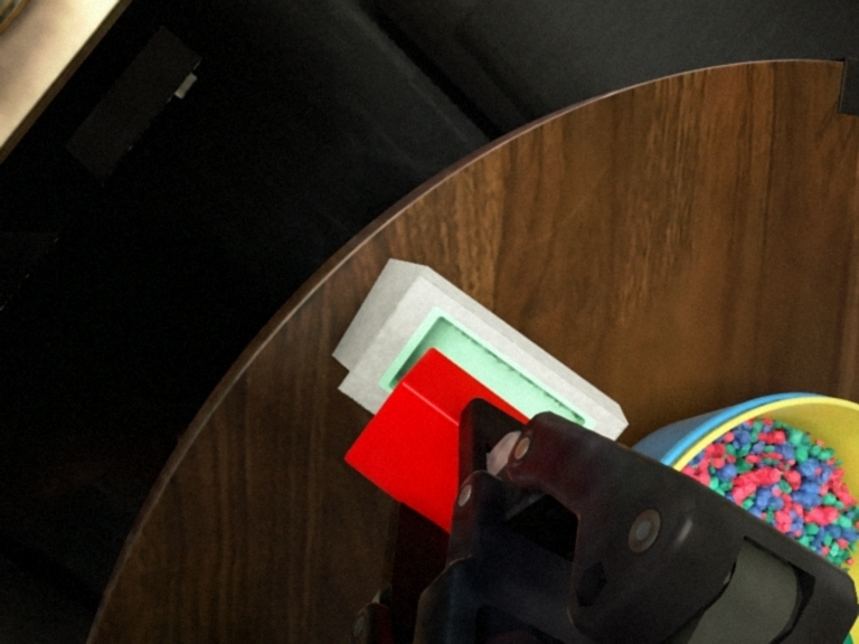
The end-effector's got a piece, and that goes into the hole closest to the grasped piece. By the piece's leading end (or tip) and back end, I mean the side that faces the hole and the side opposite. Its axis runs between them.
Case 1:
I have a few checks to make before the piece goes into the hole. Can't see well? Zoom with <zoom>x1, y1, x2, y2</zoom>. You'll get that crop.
<zoom>350, 260, 690, 600</zoom>
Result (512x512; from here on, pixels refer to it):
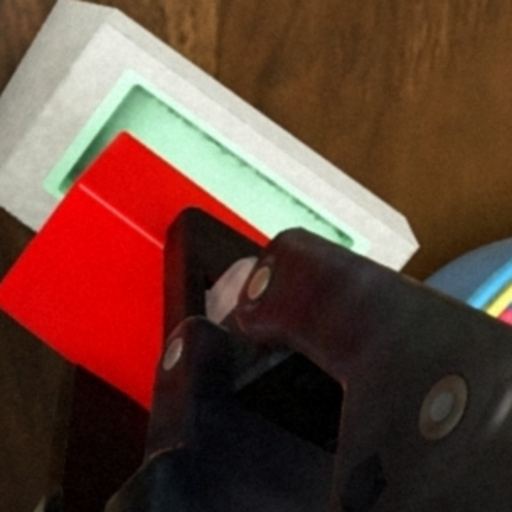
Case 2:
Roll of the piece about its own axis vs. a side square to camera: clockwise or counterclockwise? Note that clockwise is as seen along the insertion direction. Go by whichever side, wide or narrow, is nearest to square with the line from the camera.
Clockwise
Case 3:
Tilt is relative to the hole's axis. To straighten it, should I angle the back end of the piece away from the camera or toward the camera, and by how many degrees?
Toward the camera, 6 degrees
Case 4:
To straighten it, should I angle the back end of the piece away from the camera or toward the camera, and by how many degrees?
Toward the camera, 6 degrees
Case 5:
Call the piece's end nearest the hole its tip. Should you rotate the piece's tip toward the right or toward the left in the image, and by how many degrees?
Toward the left, 9°
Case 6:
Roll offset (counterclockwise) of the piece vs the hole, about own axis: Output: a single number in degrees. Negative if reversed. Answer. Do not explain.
1
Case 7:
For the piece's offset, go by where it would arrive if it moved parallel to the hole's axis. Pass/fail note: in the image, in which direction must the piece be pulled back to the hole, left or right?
Left
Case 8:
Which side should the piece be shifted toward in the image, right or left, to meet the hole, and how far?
Left, 1.9 mm
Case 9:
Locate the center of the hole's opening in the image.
[204, 214]
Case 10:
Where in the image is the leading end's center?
[207, 277]
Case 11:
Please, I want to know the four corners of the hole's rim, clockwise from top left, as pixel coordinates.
[134, 80], [356, 241], [272, 345], [56, 189]
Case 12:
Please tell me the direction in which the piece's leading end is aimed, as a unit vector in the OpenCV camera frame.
[0.27, -0.26, 0.93]
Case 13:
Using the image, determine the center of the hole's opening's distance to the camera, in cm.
26.1 cm
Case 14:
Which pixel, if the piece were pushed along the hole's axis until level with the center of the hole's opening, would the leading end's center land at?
[213, 214]
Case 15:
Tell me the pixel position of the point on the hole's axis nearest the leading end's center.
[197, 278]
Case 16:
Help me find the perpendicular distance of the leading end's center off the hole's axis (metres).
0.0019
